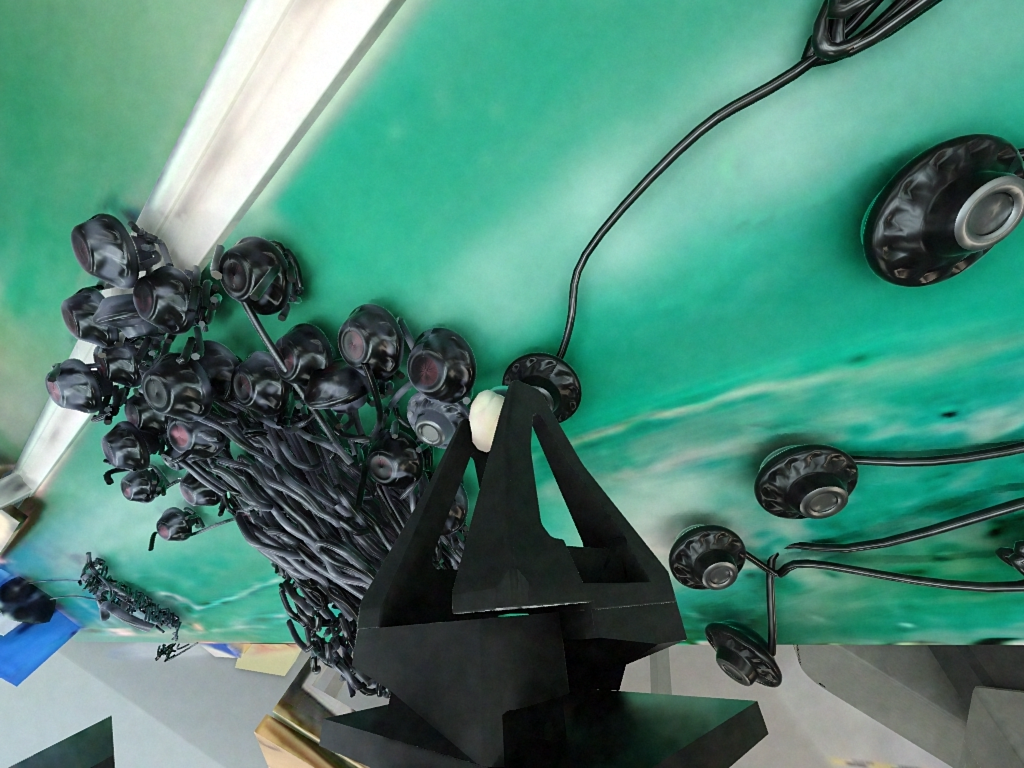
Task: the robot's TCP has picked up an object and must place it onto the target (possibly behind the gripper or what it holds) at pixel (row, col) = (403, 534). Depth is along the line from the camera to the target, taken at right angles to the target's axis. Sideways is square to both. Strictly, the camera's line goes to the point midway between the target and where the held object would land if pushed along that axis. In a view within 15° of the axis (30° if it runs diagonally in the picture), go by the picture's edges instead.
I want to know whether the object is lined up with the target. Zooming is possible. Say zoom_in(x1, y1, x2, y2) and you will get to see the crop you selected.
zoom_in(450, 360, 570, 480)
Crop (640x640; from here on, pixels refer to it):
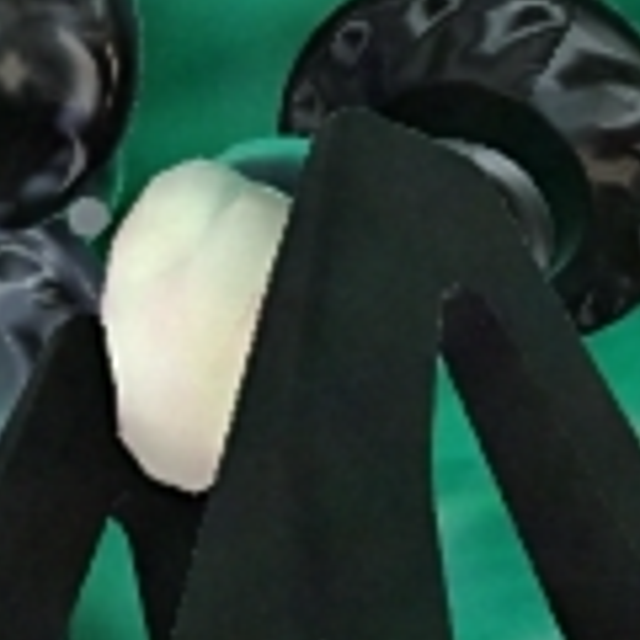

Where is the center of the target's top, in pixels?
(452, 231)

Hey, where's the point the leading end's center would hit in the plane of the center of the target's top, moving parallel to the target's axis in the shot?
(373, 172)

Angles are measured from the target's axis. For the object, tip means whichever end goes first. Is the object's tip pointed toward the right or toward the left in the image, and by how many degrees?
Toward the right, 9.1°

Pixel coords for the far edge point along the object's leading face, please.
(264, 380)

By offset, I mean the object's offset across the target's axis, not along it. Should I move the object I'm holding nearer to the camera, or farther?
I should move it farther.

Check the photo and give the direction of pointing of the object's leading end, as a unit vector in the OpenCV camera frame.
[0.44, -0.41, 0.80]

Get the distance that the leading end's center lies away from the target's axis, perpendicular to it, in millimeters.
9 mm
